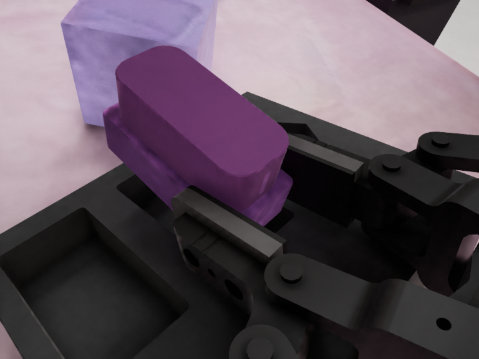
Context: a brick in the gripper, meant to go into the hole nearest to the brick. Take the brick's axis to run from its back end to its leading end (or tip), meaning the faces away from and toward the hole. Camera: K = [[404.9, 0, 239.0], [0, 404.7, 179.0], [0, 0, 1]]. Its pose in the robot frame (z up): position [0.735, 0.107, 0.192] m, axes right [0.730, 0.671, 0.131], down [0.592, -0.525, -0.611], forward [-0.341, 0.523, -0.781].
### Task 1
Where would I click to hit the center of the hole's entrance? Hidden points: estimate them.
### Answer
[198, 199]

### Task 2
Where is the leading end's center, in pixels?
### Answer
[192, 177]

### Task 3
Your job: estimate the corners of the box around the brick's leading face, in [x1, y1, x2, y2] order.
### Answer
[105, 110, 283, 261]

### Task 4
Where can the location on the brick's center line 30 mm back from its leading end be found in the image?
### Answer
[198, 119]

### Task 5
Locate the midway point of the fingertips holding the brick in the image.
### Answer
[239, 190]

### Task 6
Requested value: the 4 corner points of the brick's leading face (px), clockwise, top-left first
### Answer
[105, 145], [168, 110], [283, 209], [224, 261]

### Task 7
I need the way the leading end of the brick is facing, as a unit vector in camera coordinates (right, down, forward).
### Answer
[-0.15, 0.59, 0.80]

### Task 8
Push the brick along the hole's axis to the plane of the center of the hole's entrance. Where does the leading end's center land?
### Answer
[197, 198]

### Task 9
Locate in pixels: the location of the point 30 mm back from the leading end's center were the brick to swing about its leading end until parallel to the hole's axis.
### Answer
[176, 104]

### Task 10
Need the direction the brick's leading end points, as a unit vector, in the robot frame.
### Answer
[-0.03, 0.01, -1.00]

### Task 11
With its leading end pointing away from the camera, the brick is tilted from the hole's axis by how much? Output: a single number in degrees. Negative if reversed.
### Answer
+17

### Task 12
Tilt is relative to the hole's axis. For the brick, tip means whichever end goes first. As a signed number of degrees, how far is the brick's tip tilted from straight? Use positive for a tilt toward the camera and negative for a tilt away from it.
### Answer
-17°

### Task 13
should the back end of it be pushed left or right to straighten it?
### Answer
left

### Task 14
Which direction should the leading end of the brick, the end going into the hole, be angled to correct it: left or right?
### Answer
right

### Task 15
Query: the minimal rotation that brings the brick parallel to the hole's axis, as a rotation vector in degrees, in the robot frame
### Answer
[0, -20, 0]

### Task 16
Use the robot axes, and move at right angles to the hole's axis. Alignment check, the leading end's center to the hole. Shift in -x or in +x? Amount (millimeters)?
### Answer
+x, 0.6 mm

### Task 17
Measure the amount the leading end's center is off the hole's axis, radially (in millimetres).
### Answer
0.7 mm
